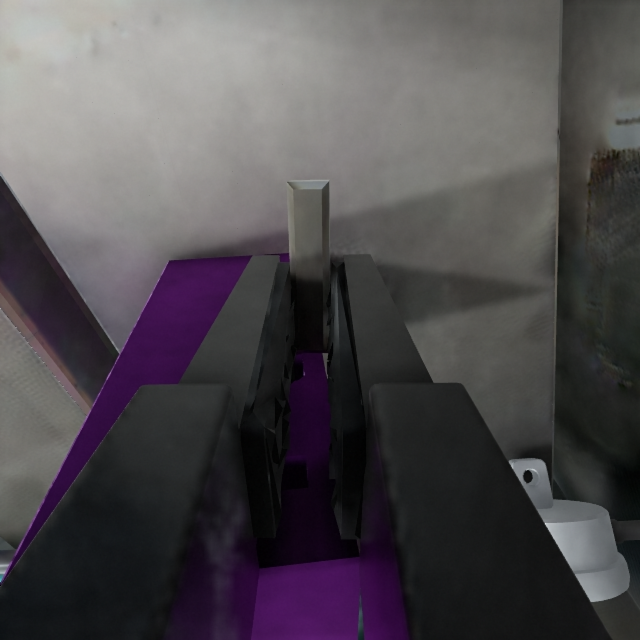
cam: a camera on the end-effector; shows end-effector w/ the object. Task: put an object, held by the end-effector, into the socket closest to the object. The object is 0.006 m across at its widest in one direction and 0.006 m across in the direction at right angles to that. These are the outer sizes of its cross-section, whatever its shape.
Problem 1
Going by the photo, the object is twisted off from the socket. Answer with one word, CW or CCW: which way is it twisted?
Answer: CW

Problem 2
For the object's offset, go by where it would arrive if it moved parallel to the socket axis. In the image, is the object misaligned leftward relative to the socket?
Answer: No

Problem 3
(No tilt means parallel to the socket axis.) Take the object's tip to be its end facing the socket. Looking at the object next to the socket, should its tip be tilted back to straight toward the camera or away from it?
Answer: Its tip should be tilted back away from the camera.

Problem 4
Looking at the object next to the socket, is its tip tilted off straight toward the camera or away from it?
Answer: Its tip is tilted off toward the camera.

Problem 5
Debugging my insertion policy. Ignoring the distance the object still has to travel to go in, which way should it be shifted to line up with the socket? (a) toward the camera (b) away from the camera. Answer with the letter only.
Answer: b

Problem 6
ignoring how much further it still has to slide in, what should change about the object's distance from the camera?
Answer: make it farther
